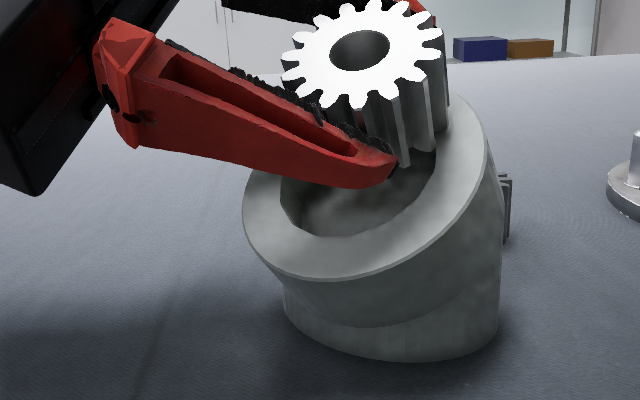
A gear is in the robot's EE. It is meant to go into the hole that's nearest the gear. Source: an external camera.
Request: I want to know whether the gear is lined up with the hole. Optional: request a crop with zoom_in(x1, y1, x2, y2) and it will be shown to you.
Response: zoom_in(210, 0, 530, 320)
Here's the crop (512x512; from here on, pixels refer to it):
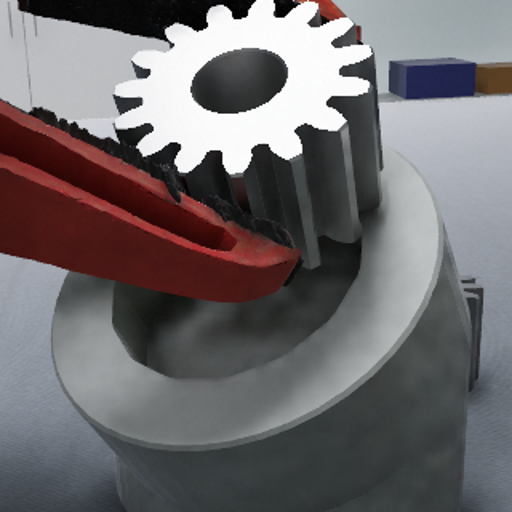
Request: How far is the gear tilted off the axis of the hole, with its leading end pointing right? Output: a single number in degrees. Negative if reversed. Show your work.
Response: Leading end at (263, 190)
20 mm back along its center line: (244, 105)
If it were straight, that would be at (223, 105)
The difference has a component of 18.4 px right
At about 6.18 px/mm, that's 18.4 / 6.18 = 3.0 mm
Its tail end leans asin(3.0 / 20) = 9° that way, so its leading end points left
Final answer: -9
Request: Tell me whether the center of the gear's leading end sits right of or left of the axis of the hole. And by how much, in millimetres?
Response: Right, 11.5 mm
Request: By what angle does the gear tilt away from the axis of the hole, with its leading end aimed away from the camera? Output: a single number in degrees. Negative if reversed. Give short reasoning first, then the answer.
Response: Leading end at (263, 190)
20 mm back along its center line: (244, 105)
If it were straight, that would be at (223, 105)
The difference has a component of 8.2 px closer to the camera
At about 3.45 px/mm, that's 8.2 / 3.45 = 2.4 mm
Its tail end leans asin(2.4 / 20) = 7° that way, so its leading end points farther from the camera
Final answer: 7
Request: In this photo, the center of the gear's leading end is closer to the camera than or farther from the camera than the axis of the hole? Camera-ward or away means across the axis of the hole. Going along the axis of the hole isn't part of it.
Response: Farther
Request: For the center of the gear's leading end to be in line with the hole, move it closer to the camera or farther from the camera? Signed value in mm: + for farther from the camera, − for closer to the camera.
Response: -8.4
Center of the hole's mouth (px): (231, 268)
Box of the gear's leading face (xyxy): [151, 110, 383, 282]
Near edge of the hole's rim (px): (274, 360)
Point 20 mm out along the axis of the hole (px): (187, 189)
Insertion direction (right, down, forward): [0.40, 0.61, 0.69]
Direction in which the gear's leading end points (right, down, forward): [0.23, 0.58, 0.78]
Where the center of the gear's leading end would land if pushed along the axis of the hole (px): (273, 211)
